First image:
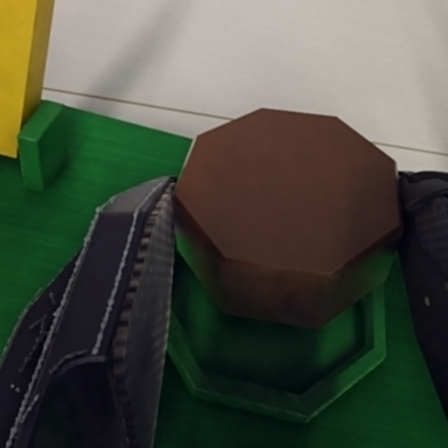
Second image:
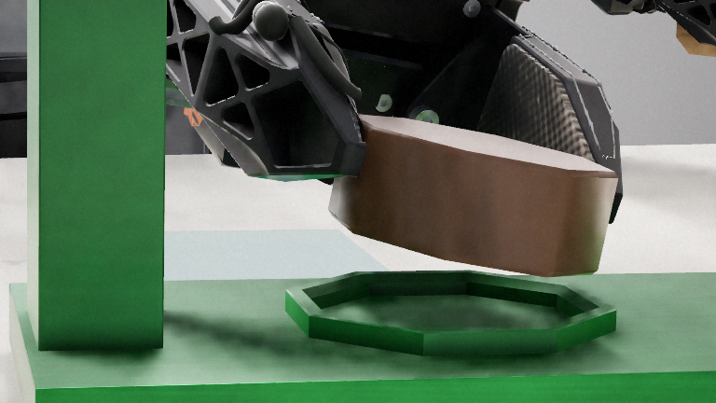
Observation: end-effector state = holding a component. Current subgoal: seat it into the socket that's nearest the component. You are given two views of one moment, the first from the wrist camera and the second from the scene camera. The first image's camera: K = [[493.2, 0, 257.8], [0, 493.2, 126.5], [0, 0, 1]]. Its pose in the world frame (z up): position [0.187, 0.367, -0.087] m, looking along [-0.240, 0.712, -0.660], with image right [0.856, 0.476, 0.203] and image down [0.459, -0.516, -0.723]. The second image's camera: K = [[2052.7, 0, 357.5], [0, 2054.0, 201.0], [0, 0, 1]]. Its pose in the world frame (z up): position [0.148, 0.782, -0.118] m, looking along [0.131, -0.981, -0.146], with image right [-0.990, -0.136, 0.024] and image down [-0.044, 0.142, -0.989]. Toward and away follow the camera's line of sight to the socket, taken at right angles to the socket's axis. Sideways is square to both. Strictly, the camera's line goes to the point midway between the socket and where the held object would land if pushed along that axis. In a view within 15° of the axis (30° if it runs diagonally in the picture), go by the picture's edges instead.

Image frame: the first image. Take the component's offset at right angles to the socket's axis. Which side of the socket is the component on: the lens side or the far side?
the far side
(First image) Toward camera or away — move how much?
5 mm toward the camera.
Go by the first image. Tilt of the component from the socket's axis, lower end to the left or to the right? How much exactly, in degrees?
Right, 10°
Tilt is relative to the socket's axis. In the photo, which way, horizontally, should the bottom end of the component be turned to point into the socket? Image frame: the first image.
Left
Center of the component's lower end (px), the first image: x=284, y=232
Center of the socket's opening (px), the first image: x=271, y=278
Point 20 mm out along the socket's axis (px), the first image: x=293, y=227
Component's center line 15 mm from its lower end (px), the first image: x=288, y=186
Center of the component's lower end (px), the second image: x=460, y=244
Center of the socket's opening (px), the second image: x=448, y=298
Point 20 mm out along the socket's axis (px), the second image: x=452, y=185
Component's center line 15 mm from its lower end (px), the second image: x=478, y=159
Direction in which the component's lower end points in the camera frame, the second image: [-0.20, 0.97, 0.12]
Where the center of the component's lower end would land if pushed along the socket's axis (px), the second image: x=458, y=304
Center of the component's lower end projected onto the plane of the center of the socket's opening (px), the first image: x=273, y=257
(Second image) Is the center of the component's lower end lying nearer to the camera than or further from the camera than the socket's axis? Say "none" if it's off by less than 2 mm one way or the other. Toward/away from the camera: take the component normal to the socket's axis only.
Nearer
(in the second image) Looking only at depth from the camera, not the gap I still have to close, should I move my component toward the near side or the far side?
Toward the far side.
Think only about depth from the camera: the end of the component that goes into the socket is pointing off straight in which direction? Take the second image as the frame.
Toward the camera
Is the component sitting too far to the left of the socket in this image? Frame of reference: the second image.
No
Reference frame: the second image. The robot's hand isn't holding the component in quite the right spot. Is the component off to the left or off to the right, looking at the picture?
It's off to the right.
